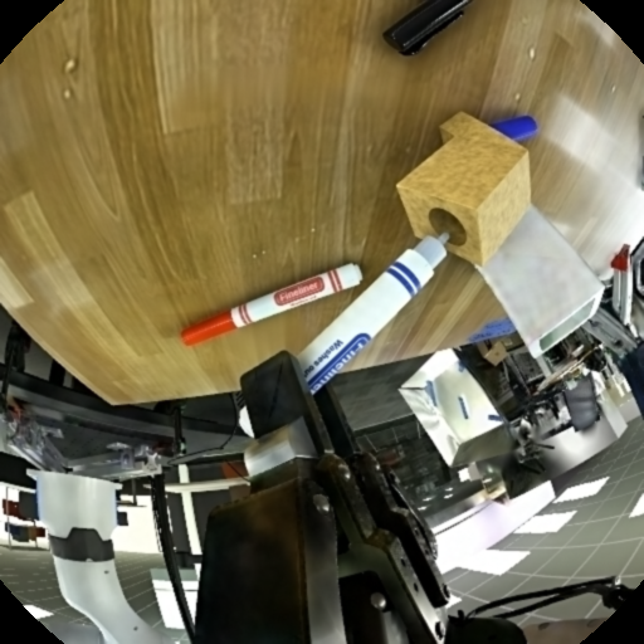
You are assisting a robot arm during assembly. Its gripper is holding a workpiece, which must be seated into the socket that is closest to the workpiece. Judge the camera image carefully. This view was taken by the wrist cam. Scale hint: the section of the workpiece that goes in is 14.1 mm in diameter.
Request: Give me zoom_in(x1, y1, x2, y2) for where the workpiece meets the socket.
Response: zoom_in(340, 170, 520, 350)
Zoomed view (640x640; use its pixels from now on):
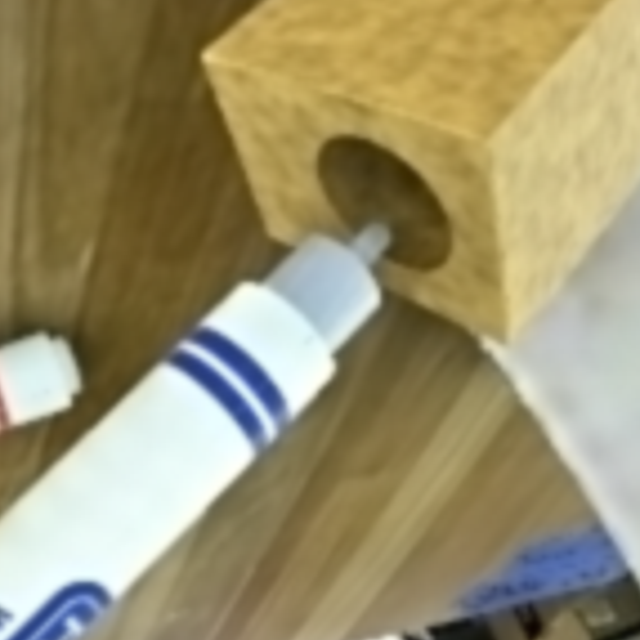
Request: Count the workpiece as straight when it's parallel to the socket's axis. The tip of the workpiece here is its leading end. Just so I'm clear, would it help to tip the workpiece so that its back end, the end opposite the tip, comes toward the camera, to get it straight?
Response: Yes
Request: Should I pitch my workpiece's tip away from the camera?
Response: Yes.
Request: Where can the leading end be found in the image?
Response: (385, 228)
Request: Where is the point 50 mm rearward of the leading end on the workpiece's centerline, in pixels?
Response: (78, 540)
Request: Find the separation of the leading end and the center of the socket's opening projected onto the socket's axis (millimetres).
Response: 2.1 mm
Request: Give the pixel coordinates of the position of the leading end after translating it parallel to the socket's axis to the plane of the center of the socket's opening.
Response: (395, 217)
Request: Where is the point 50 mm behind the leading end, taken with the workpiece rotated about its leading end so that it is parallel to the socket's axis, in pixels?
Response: (82, 540)
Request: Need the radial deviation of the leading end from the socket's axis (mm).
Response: 2.0 mm
